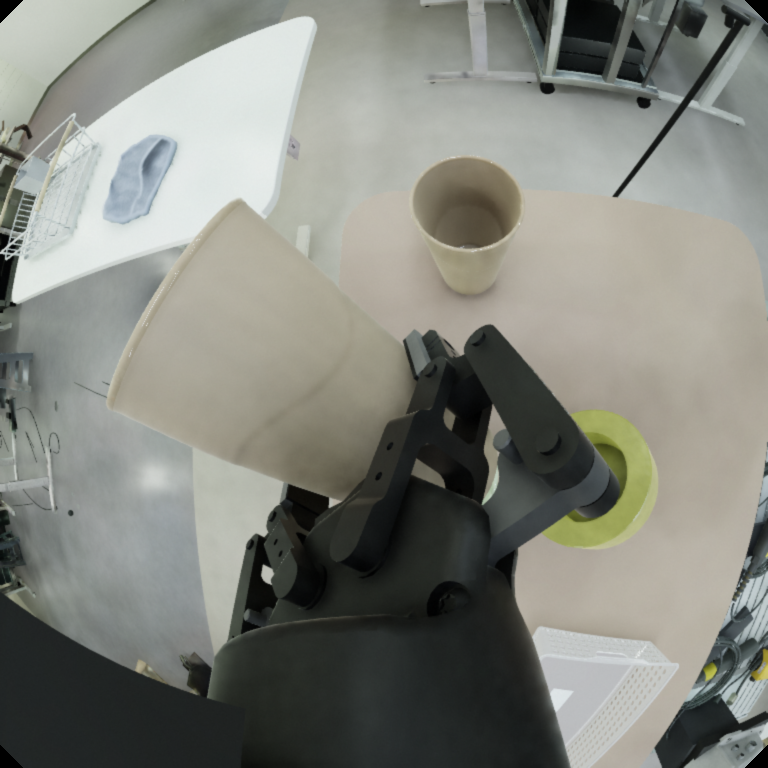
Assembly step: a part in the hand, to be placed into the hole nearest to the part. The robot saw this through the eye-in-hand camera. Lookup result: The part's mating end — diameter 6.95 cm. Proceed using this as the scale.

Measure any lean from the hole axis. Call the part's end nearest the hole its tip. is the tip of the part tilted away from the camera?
no

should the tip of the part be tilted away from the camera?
yes

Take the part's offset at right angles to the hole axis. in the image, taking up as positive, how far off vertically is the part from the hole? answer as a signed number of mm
-36.5 mm

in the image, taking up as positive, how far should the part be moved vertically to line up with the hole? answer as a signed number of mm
+36.5 mm

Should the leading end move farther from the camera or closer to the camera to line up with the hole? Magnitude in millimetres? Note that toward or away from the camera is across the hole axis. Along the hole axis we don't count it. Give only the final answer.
closer, 19.4 mm

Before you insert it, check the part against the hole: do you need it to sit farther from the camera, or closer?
Closer

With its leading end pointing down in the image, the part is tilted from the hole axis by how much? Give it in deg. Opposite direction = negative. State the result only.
5

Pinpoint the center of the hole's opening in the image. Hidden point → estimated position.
[583, 476]

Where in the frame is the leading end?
[448, 470]

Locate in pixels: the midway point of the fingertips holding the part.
[362, 405]

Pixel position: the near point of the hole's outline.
[622, 493]

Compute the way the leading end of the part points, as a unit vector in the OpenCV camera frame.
[0.70, 0.49, 0.51]

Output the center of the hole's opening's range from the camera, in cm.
31.2 cm

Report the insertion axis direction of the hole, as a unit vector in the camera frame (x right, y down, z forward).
[0.72, 0.40, 0.56]

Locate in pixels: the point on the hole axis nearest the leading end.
[504, 422]

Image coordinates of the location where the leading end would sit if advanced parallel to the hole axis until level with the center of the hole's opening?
[545, 506]
